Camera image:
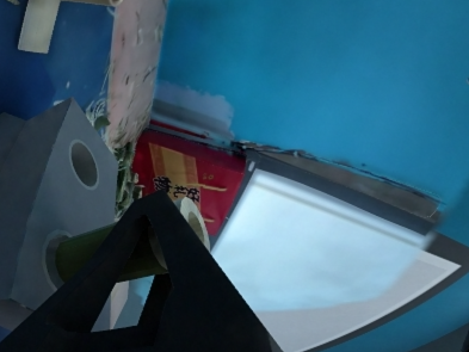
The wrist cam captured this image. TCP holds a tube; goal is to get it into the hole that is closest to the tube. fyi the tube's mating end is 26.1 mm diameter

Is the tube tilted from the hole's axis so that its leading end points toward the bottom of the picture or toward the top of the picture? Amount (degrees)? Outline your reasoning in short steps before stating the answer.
Leading end at x=74, y=263
50 mm back along its center line: x=164, y=239
If it were straight, that would be at x=170, y=240
The difference has a component of 2.2 px toward the top of the picture
At about 2.42 px/mm, that's 2.2 / 2.42 = 0.9 mm
Its rear end leans asin(0.9 / 50) = 1° that way, so its leading end points toward the bottom of the picture
So: down, 1 degree
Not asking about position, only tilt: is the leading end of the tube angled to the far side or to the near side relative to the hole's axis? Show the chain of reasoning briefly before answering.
Leading end at x=74, y=263
50 mm back along its center line: x=164, y=239
If it were straight, that would be at x=170, y=240
The difference has a component of 4.8 px to the near side
At about 0.69 px/mm, that's 4.8 / 0.69 = 7.0 mm
Its rear end leans asin(7.0 / 50) = 8° that way, so its leading end points to the far side
So: far side
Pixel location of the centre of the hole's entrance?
x=67, y=264
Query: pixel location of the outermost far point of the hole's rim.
x=84, y=261
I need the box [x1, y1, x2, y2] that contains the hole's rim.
[45, 234, 85, 296]
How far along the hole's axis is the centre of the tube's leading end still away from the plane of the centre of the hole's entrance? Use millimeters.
4.9 mm
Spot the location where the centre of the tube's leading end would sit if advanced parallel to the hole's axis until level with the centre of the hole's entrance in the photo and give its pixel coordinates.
x=67, y=265
